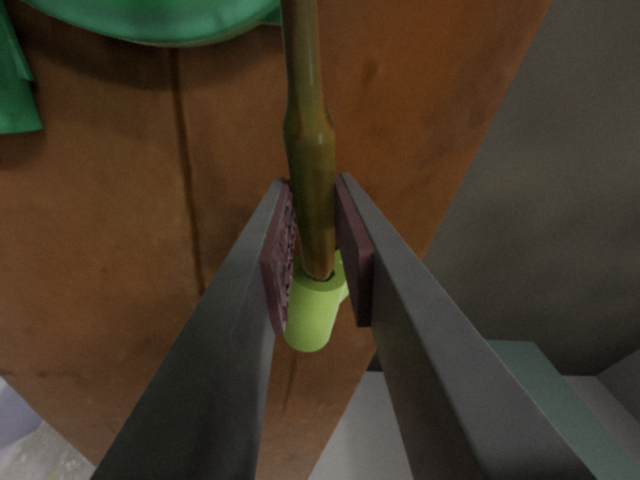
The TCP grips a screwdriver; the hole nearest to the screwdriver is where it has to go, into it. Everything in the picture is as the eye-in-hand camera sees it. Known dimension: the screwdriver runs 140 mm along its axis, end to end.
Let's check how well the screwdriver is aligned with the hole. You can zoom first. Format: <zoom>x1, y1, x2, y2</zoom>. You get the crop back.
<zoom>250, 150, 420, 320</zoom>
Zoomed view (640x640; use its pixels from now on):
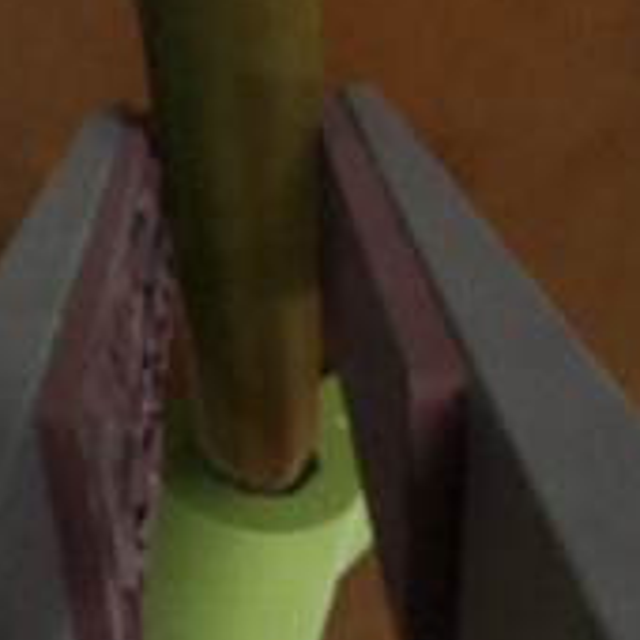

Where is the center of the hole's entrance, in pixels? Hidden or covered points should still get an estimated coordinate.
(259, 452)

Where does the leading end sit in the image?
(262, 470)

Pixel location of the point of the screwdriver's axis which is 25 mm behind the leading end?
(251, 330)

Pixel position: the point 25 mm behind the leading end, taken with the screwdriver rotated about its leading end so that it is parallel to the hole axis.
(296, 312)

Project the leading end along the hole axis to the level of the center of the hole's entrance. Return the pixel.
(261, 477)

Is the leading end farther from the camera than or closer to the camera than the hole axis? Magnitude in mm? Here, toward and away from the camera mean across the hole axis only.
4.7 mm closer

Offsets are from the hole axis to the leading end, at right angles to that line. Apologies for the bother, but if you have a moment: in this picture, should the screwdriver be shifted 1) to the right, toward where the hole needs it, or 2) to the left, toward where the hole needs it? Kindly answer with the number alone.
2

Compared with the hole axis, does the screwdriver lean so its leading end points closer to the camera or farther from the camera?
farther

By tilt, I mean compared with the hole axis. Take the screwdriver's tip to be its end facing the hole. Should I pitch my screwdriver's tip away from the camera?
No.

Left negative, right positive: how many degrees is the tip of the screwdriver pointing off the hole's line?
10°

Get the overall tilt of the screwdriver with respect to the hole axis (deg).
14
